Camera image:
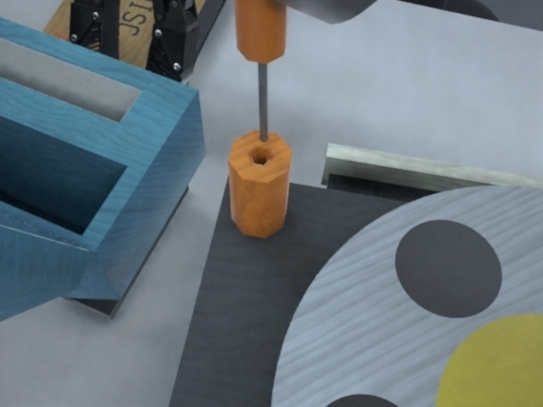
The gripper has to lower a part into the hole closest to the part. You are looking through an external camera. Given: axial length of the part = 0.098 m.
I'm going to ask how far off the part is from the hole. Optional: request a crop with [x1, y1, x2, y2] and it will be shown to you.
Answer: [210, 60, 320, 170]
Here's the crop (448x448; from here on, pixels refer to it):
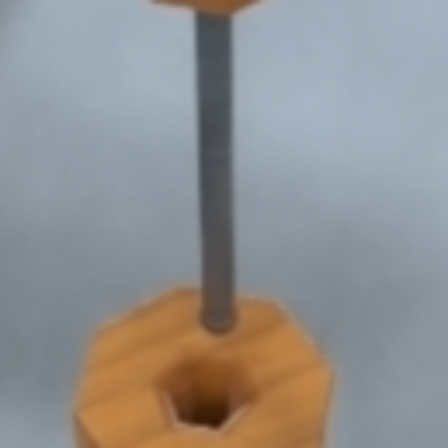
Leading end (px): (218, 327)
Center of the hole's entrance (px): (204, 390)
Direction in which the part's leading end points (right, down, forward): [0.00, 0.48, 0.88]
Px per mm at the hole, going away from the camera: 9.4
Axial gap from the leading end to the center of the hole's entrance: 1 mm
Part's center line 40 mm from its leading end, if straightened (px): (228, 17)
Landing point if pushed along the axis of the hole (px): (218, 335)
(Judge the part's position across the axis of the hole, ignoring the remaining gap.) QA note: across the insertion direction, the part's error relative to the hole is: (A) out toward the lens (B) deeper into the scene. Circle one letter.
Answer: B
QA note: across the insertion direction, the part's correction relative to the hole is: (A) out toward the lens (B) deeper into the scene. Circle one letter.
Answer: A
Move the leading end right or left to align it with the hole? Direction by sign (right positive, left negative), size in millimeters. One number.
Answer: -1
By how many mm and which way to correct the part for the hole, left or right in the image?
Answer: 1 mm left
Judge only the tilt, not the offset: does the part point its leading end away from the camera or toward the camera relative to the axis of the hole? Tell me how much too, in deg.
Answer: Away, 1 degree
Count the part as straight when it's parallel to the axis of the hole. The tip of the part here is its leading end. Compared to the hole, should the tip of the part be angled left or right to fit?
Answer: Left.
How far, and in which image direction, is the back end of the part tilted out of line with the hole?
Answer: 2° to the left
